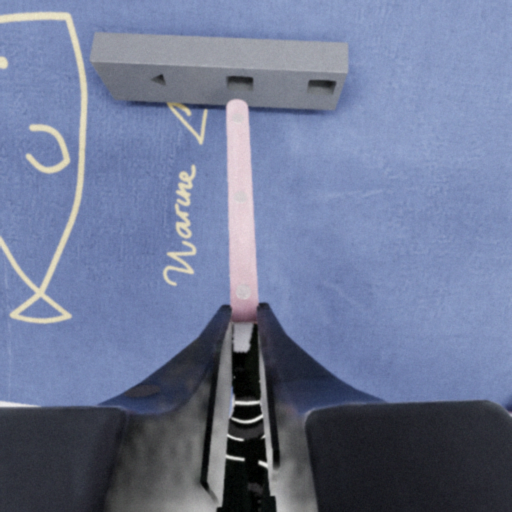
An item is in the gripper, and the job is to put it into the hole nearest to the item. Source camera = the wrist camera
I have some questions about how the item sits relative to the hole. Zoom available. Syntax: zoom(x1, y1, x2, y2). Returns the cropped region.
zoom(170, 0, 330, 160)
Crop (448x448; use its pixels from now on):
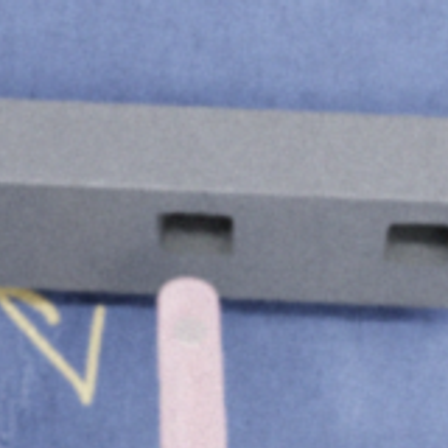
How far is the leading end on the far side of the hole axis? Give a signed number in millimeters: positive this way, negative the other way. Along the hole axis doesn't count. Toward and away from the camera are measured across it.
-8
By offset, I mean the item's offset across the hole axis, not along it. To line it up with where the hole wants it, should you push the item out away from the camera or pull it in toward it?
Push out
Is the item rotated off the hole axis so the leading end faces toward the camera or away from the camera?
Away
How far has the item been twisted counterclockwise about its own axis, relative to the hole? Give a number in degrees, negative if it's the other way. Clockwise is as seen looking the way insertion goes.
-5.6
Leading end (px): [187, 291]
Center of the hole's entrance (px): [195, 235]
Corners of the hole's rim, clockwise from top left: [155, 211], [232, 215], [233, 257], [161, 253]
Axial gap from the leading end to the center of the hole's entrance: 19 mm
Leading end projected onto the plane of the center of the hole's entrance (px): [194, 204]
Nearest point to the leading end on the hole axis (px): [188, 318]
